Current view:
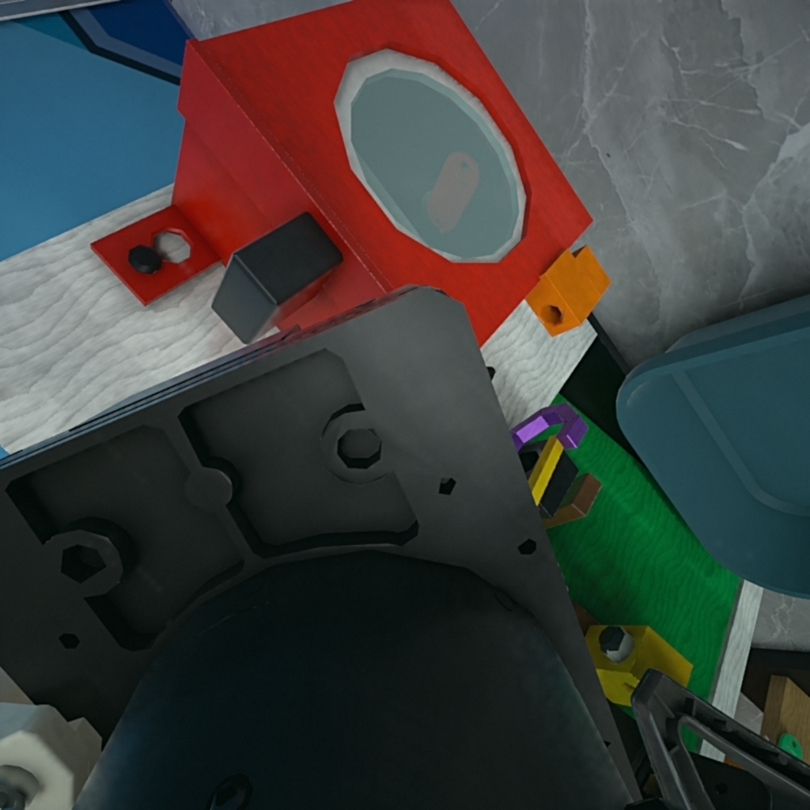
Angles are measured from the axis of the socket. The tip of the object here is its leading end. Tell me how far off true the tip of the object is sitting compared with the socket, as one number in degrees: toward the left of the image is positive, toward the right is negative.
-14°
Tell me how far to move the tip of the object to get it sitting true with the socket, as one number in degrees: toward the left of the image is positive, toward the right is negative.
14°
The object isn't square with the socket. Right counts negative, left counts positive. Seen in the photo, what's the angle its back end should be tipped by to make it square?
-14°
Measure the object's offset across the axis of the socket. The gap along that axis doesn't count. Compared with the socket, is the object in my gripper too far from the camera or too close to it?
It's too close to the camera.
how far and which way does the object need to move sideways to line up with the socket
4.1 mm right
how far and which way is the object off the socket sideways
4.1 mm left
